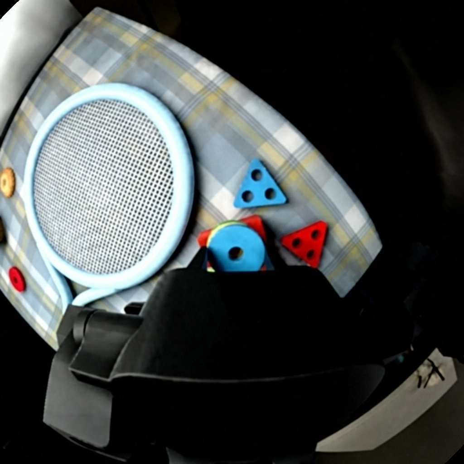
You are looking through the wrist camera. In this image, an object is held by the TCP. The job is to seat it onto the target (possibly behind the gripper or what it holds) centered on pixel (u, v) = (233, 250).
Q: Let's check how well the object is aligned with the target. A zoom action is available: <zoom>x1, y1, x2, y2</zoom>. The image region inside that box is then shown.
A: <zoom>170, 190, 290, 310</zoom>
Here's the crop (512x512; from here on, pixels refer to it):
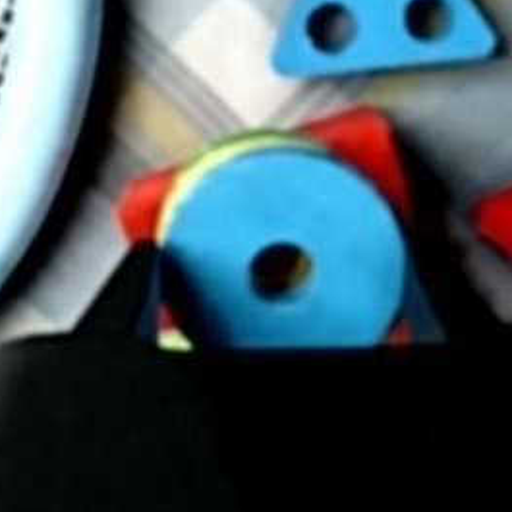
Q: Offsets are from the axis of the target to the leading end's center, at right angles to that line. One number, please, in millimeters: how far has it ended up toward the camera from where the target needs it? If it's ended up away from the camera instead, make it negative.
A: +1.3 mm
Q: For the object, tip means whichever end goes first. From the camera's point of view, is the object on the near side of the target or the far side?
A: The near side.
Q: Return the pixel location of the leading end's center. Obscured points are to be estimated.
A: (281, 259)
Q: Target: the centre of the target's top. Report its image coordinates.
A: (271, 258)
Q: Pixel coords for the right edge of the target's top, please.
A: (386, 245)
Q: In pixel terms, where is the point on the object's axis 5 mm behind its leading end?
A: (282, 269)
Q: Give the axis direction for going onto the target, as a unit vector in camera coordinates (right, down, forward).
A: [-0.02, -0.23, 0.97]
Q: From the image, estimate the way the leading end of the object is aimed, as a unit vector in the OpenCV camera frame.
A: [-0.01, -0.26, 0.97]
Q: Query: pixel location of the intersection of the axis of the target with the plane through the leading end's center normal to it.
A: (272, 267)
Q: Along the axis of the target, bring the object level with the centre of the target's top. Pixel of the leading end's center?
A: (280, 250)
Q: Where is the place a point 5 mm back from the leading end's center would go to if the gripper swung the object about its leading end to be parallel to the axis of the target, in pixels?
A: (282, 268)
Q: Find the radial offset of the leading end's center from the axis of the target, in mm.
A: 2.3
